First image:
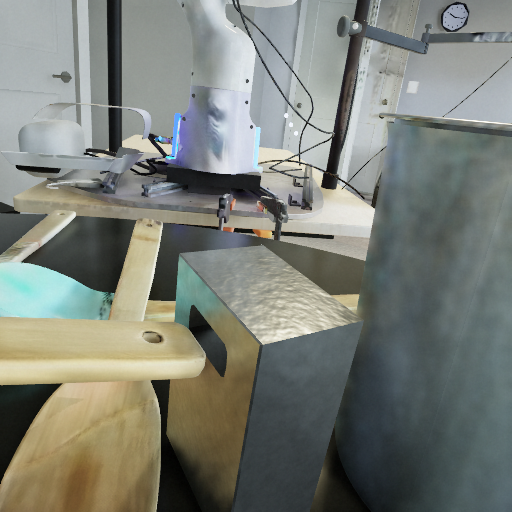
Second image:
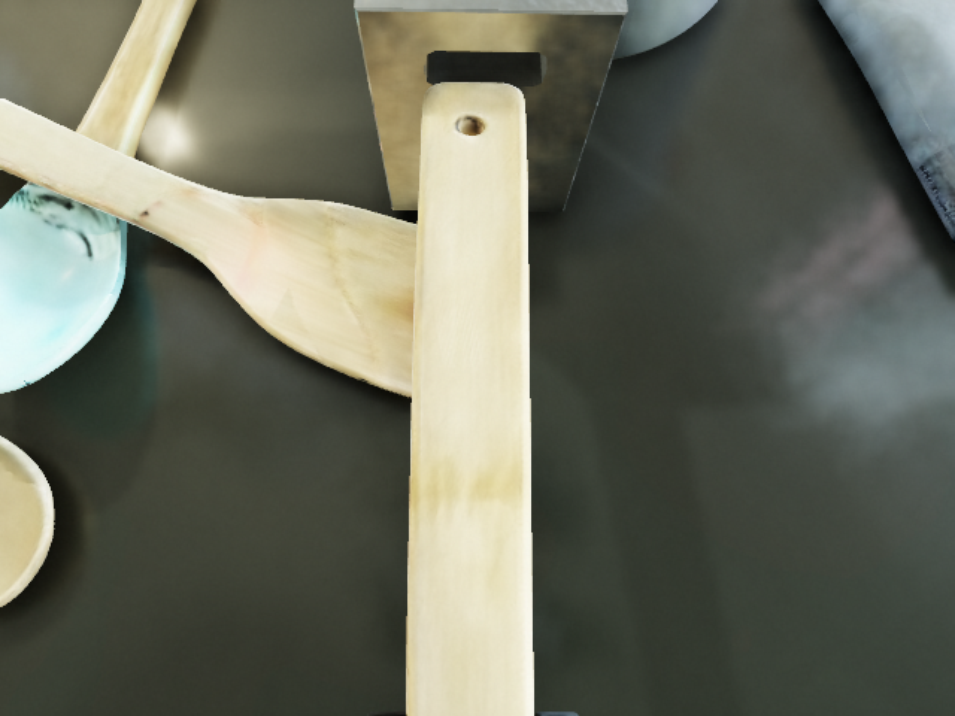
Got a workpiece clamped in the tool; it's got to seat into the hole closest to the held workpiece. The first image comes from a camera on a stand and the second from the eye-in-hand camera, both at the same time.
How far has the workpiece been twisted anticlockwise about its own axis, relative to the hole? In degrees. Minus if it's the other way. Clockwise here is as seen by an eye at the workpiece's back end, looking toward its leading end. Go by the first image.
1
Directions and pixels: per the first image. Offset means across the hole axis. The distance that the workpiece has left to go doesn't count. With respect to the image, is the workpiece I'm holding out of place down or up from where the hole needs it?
down
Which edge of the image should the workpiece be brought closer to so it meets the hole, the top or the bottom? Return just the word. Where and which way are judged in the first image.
top
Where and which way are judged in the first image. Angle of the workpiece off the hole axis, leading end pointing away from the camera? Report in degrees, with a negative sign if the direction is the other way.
6
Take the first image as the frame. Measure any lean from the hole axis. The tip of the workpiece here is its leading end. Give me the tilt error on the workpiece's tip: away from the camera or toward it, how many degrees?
Away from the camera, 6°
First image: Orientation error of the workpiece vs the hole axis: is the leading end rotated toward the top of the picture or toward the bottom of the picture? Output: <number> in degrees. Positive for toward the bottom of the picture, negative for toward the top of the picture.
9
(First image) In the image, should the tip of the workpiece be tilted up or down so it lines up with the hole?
up
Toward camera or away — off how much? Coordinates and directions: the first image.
5 mm away from the camera.
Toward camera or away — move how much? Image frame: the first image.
5 mm toward the camera.
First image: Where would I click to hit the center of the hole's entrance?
(206, 338)
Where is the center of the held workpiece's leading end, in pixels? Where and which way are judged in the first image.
(196, 347)
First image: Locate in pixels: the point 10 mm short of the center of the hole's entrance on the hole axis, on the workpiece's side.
(178, 344)
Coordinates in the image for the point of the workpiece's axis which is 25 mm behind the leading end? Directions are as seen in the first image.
(125, 350)
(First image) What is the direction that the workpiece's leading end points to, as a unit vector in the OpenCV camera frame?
[0.82, 0.09, 0.57]
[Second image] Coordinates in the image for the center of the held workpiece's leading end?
(473, 90)
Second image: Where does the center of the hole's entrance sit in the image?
(485, 69)
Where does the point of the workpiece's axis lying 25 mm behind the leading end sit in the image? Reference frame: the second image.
(473, 163)
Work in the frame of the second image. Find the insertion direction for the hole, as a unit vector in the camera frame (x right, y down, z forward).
[-0.01, -0.96, 0.27]
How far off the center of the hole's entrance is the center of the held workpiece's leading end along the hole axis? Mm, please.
2 mm
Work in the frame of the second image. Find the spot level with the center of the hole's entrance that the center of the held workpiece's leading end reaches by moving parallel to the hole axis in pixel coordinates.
(473, 83)
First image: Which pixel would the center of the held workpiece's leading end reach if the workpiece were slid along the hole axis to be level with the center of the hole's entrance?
(201, 346)
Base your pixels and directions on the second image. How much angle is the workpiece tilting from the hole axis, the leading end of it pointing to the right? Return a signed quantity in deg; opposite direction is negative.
0
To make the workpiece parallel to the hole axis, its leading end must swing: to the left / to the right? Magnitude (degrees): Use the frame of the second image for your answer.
0 degrees
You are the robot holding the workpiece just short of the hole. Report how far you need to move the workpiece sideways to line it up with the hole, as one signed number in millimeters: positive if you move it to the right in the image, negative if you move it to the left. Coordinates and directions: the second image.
+3 mm
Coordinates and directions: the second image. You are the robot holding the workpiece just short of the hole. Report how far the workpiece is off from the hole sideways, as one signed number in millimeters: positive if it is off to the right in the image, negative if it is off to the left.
-3 mm
